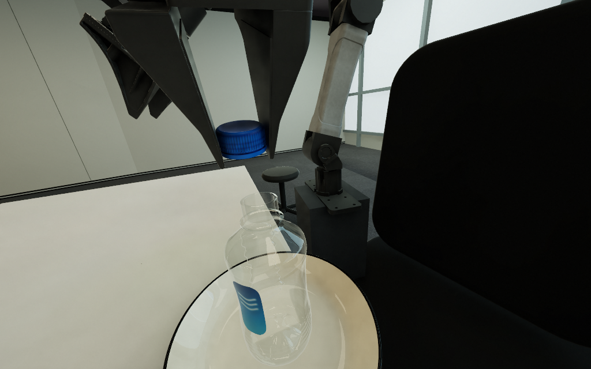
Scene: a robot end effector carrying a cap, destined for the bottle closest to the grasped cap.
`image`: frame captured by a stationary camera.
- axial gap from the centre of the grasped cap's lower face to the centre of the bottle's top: 34.9 mm

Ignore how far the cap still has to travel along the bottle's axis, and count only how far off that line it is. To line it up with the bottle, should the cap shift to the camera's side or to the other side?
the camera's side

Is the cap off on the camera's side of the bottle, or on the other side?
the other side
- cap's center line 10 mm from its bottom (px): (241, 135)
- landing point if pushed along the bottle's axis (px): (251, 195)
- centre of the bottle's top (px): (258, 198)
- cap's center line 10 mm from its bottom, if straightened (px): (241, 134)
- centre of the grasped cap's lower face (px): (244, 149)

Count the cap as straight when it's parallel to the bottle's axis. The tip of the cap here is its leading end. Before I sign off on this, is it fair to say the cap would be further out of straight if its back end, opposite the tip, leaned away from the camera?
No
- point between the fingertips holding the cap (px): (245, 159)
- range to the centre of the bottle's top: 14.6 cm
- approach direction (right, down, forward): [0.08, 0.93, 0.35]
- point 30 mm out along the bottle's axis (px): (252, 158)
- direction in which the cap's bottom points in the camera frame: [0.03, 0.84, 0.54]
